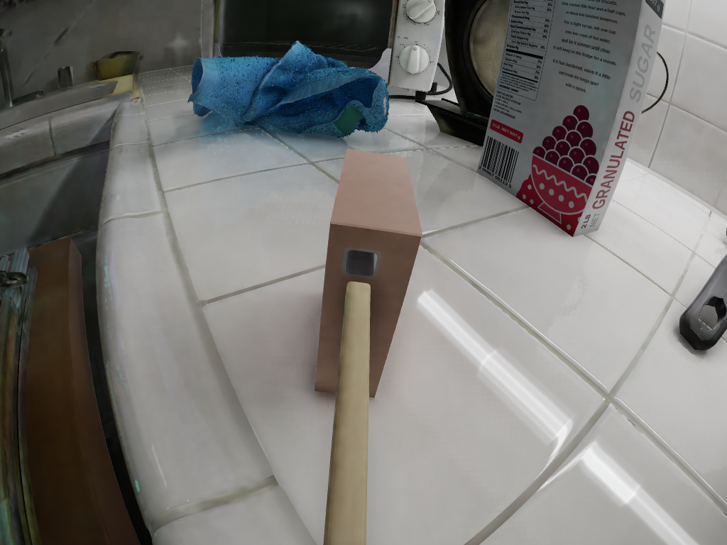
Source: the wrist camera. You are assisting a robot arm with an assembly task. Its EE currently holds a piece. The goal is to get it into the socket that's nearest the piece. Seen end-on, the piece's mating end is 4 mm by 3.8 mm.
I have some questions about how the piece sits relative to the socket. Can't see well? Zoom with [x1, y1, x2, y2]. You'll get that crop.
[170, 140, 470, 440]
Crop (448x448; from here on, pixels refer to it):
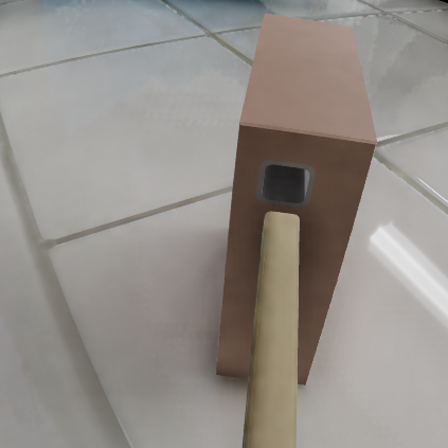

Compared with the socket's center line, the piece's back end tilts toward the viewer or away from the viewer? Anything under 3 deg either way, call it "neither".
neither

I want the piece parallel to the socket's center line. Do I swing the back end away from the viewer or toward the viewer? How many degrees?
toward, 1 deg

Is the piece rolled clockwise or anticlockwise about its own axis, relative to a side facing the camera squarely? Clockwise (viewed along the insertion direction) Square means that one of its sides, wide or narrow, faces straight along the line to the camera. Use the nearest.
clockwise

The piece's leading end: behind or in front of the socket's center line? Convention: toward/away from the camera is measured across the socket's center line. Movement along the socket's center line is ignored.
in front

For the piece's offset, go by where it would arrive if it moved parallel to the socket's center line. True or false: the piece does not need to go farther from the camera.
False
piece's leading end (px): x=280, y=225
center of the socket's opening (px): x=285, y=184
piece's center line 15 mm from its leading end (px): x=274, y=332
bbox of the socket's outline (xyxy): [260, 163, 311, 204]
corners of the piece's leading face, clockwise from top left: x=265, y=210, x=300, y=215, x=295, y=239, x=261, y=235
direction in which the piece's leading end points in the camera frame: [0.02, -0.61, 0.79]
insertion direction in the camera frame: [0.03, -0.60, 0.80]
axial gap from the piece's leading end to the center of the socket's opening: 11.9 mm
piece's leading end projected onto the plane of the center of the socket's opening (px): x=284, y=166
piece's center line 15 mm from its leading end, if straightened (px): x=273, y=330
